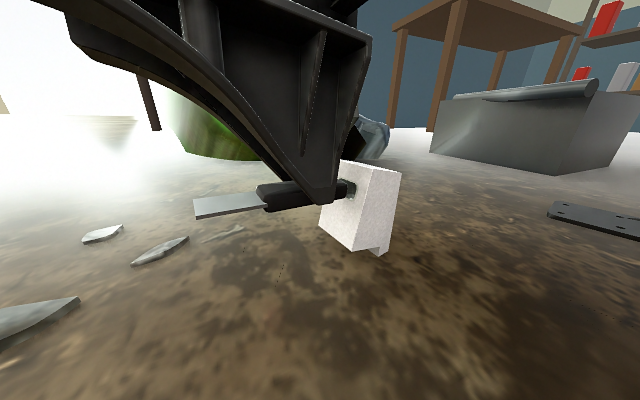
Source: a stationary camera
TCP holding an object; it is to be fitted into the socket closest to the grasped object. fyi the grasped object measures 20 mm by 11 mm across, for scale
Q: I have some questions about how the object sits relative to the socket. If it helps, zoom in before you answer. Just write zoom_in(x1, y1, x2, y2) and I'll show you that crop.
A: zoom_in(240, 70, 410, 240)
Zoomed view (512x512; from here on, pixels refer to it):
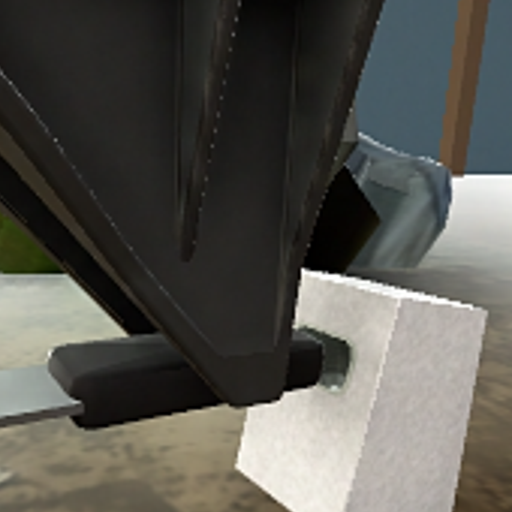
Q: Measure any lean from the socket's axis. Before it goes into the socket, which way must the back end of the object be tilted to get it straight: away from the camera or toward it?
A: The back end must be tilted 2° toward the camera.
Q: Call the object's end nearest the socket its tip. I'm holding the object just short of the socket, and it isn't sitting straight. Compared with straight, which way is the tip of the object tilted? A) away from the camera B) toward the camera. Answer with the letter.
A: B
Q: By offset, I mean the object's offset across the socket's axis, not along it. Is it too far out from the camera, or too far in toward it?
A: Too far in toward the camera, 2.9 mm.
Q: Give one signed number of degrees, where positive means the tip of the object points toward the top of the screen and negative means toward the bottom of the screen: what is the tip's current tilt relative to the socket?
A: 10
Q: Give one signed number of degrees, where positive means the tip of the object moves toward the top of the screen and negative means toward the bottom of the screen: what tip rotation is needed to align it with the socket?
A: -10
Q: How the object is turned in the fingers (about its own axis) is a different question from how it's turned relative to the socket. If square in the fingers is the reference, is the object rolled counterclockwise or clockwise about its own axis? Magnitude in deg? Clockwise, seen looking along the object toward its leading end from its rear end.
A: 10 degrees clockwise
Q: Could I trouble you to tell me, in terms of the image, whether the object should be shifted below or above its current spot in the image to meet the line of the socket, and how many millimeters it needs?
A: Below, 1.3 mm
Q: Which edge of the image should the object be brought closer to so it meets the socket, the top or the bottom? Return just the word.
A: bottom
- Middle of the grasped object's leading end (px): [302, 350]
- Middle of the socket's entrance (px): [318, 357]
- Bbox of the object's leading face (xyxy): [278, 321, 329, 381]
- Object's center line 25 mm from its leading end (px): [207, 365]
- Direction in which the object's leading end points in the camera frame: [0.84, -0.16, 0.52]
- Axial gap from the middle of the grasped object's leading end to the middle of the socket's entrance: 7.6 mm
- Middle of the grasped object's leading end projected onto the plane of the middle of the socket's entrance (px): [327, 352]
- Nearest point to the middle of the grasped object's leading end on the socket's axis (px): [294, 355]
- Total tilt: 10 degrees
